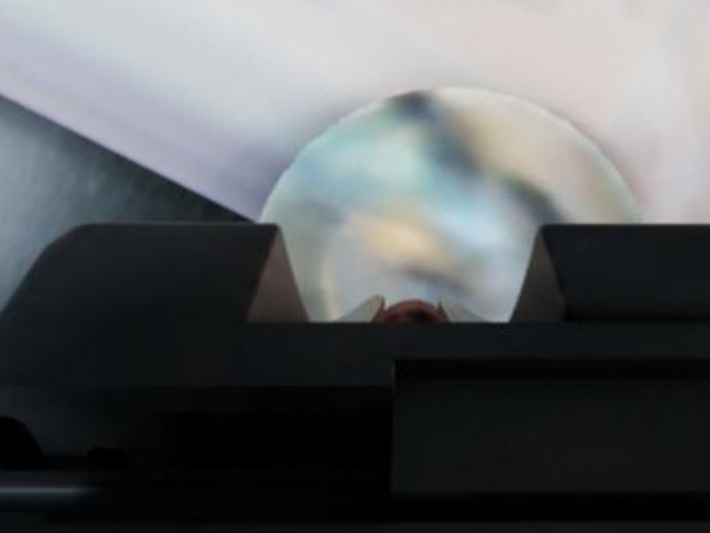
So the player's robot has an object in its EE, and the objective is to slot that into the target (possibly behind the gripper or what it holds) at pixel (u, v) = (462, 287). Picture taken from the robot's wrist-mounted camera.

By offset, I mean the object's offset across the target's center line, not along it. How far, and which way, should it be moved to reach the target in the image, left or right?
15 mm right

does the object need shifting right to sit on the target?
yes

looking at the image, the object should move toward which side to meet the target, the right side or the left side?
the right side

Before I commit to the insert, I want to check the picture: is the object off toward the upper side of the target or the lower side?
It's off toward the lower side in the picture.

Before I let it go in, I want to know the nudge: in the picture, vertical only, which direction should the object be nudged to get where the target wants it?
Up

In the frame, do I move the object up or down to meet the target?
up
